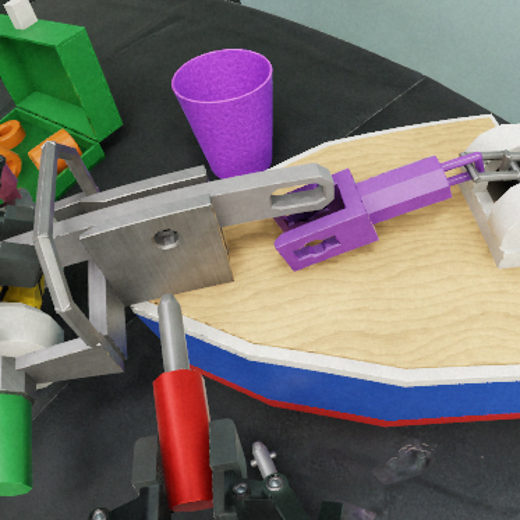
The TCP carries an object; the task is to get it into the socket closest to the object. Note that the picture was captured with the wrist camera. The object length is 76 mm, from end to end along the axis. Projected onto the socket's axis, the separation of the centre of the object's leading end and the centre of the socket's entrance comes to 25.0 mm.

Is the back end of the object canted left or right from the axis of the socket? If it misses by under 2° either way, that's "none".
none
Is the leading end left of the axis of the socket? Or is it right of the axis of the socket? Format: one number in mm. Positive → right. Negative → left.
-1.6
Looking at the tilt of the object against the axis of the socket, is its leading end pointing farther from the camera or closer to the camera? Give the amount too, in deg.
closer, 1°
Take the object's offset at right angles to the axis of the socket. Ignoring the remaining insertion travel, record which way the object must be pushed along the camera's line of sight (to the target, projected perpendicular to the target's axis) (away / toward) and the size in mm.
Toward, 2.3 mm
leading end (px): [167, 296]
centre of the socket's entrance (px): [166, 239]
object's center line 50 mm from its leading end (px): [184, 427]
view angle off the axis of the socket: 50°
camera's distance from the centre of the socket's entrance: 20.6 cm
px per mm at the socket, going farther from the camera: 1.7
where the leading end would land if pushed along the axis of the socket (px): [162, 243]
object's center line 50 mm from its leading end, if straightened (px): [181, 426]
